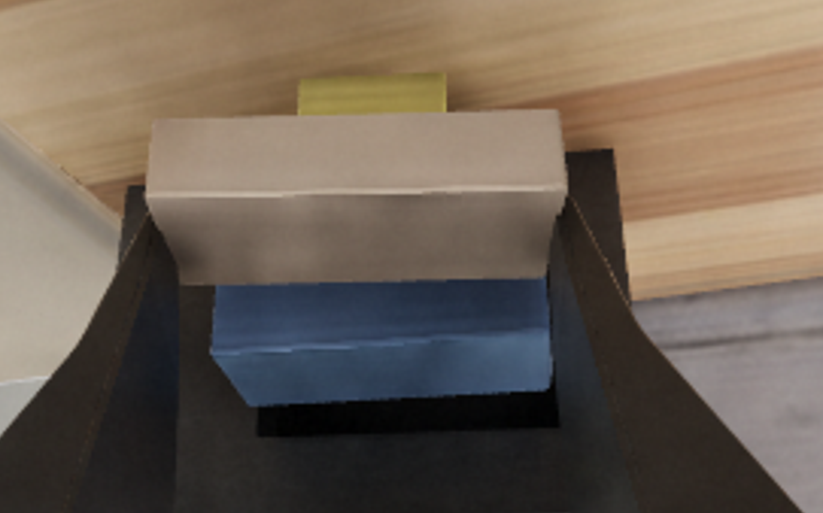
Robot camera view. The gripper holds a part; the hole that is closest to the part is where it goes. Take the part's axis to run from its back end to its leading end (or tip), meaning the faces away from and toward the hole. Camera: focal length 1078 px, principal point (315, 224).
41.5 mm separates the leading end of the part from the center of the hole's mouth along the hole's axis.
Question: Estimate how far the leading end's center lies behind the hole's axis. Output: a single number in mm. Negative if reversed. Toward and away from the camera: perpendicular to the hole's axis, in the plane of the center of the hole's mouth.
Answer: 12.0

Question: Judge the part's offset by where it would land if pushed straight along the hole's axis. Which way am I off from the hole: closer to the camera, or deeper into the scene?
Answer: Deeper into the scene.

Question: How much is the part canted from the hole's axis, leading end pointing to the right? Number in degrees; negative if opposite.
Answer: -7

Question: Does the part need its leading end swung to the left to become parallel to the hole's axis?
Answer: no
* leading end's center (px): (360, 246)
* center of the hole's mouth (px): (409, 394)
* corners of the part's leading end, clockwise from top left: (185, 213), (538, 205), (546, 280), (179, 287)
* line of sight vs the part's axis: 28°
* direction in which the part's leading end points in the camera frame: [0.07, 0.49, 0.87]
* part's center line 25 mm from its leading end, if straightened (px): (331, 169)
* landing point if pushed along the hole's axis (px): (394, 338)
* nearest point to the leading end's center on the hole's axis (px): (377, 310)
